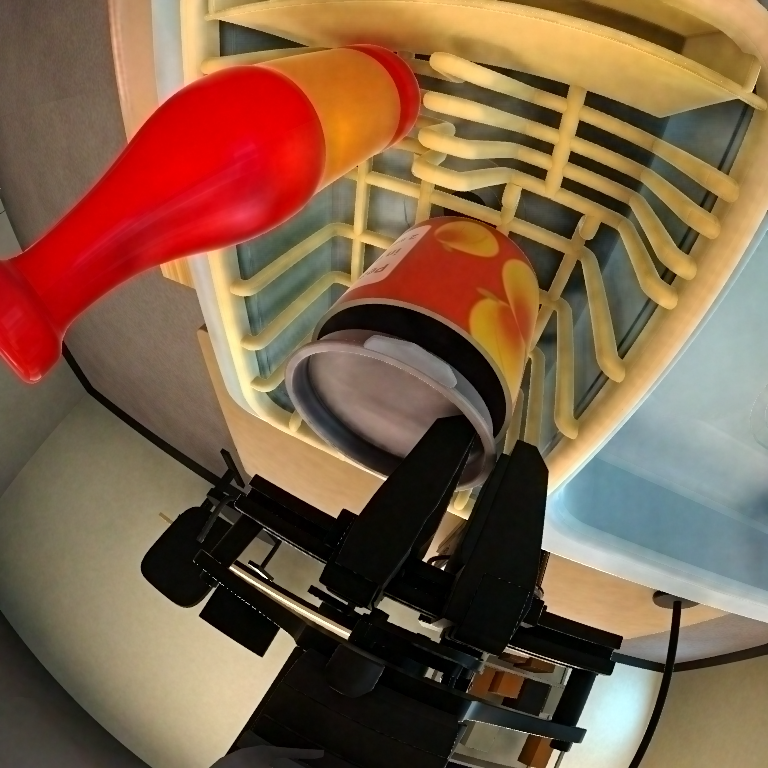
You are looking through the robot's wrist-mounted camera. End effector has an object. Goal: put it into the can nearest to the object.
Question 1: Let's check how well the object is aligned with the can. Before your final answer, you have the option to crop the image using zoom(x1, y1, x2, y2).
zoom(280, 210, 610, 540)
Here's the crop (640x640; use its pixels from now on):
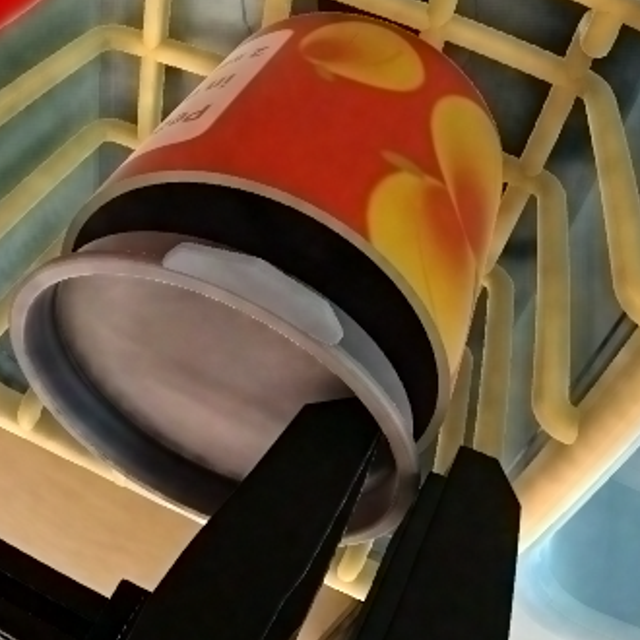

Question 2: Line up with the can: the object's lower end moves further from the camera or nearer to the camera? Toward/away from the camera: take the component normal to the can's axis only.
nearer

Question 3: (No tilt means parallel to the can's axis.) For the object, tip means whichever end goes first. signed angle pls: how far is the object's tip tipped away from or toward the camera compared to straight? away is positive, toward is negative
-4°

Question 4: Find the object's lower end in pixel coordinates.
[223, 382]

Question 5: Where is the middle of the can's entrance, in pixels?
[241, 349]

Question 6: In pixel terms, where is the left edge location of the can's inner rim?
[70, 251]

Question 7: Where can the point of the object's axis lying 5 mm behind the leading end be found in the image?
[209, 408]

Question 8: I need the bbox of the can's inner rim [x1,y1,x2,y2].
[69, 182, 437, 475]

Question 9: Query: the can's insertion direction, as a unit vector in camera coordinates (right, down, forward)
[0.43, -0.68, 0.60]

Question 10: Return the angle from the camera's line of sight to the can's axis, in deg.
53

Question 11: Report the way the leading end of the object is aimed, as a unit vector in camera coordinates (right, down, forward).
[0.43, -0.72, 0.55]

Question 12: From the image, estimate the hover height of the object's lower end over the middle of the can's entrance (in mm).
4.2

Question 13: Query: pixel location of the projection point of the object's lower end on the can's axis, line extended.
[230, 369]

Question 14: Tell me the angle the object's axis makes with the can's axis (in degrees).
4
